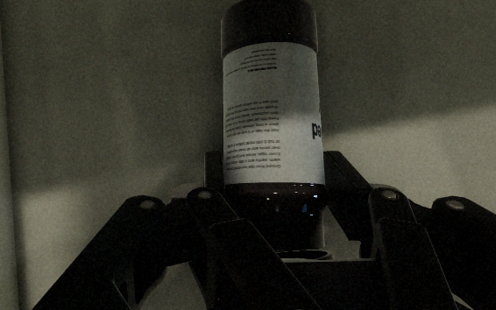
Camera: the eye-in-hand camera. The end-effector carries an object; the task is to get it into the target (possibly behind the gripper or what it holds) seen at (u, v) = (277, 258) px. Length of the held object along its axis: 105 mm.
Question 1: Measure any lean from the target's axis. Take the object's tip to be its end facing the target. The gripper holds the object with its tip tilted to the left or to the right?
The tip is tilted to the left.
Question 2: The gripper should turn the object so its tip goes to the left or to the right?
So the tip goes to the right.
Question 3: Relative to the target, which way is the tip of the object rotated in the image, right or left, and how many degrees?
Left, 8 degrees
